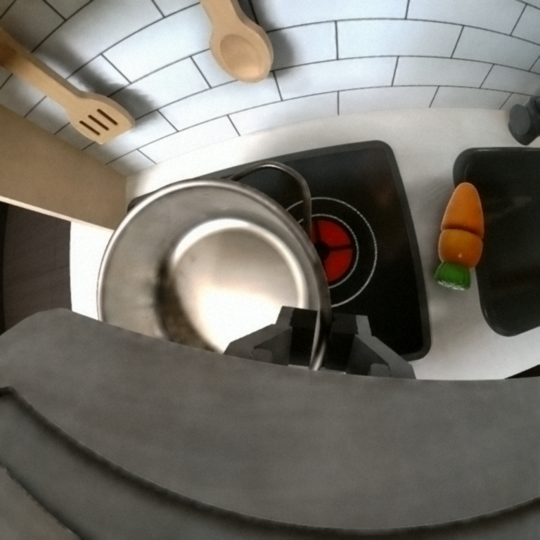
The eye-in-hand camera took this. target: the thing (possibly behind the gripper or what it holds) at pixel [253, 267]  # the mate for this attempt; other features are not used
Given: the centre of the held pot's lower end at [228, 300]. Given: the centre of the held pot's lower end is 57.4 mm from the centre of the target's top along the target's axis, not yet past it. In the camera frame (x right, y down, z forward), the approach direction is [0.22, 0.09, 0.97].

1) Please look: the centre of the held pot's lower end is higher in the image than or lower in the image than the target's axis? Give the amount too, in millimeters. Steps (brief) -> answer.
Leading end at [228, 300], target at [253, 267]
Gap along the axis ≈ 57.4 mm
Pushed straight on, it lands at [254, 298]
Its miss has a component of 31.4 px down in the image
Scale that way ≈ 1.21 px/mm
Offset = 31.4 / 1.21 = 26.0 mm
Answer: Lower, 26.0 mm
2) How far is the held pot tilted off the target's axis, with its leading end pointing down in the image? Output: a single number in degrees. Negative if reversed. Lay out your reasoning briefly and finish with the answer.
Leading end at [228, 300]
50 mm back along its center line: [190, 313]
If it were straight, that would be at [188, 302]
The difference has a component of 9.9 px down in the image
At about 2.23 px/mm, that's 9.9 / 2.23 = 4.4 mm
Its tail end leans asin(4.4 / 50) = 5° that way, so its leading end points up in the image
Answer: -5
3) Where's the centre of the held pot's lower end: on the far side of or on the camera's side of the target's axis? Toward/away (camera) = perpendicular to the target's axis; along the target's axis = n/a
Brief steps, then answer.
Leading end at [228, 300], target at [253, 267]
Gap along the axis ≈ 57.4 mm
Pushed straight on, it lands at [254, 298]
Its miss has a component of 5.4 px towards the camera
Scale that way ≈ 1.17 px/mm
Offset = 5.4 / 1.17 = 4.6 mm
Answer: Camera's side
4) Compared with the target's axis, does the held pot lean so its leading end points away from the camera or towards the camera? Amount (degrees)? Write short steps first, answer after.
Leading end at [228, 300]
50 mm back along its center line: [190, 313]
If it were straight, that would be at [188, 302]
The difference has a component of 3.5 px towards the camera
At about 1.95 px/mm, that's 3.5 / 1.95 = 1.8 mm
Its tail end leans asin(1.8 / 50) = 2° that way, so its leading end points away from the camera
Answer: Away, 2°
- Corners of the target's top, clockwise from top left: [130, 205], [384, 146], [424, 350], [143, 373]
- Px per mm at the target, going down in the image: 1.2
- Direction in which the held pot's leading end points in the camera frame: [0.19, -0.01, 0.98]
